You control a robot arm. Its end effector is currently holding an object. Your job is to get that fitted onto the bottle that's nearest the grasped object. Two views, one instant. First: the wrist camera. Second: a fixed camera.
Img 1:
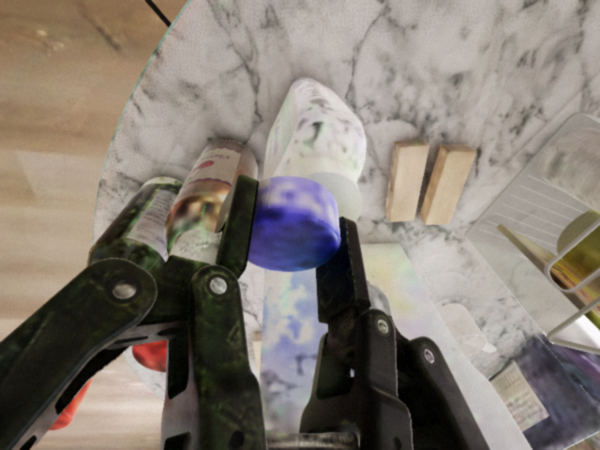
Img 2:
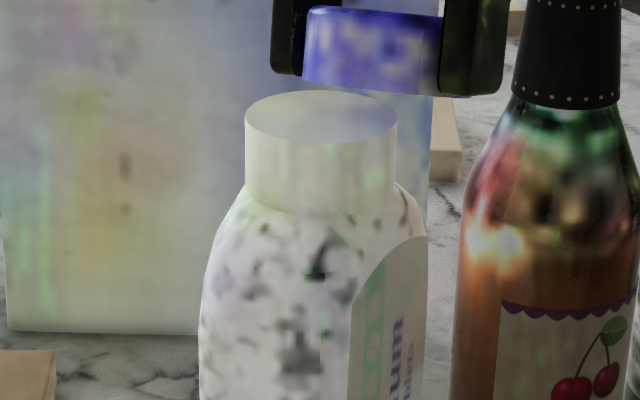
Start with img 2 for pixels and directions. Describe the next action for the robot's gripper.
Tilt the object's back end 3° left and 18° towards the camera, pivoting on its leading end. Move the object 0.0150 m left and 0.0047 m away from the camera. Then push it straight on.
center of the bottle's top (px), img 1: (321,209)
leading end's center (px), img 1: (288,211)
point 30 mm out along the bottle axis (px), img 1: (331,254)
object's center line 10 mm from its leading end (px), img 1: (287,231)
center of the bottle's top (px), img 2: (320,115)
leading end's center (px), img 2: (386,89)
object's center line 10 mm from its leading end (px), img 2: (391,45)
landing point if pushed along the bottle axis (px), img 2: (384,124)
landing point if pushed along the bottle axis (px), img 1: (287,200)
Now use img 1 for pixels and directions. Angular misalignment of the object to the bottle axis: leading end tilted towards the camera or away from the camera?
towards
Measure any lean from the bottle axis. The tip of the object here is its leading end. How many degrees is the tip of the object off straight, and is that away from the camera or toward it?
17°, toward the camera
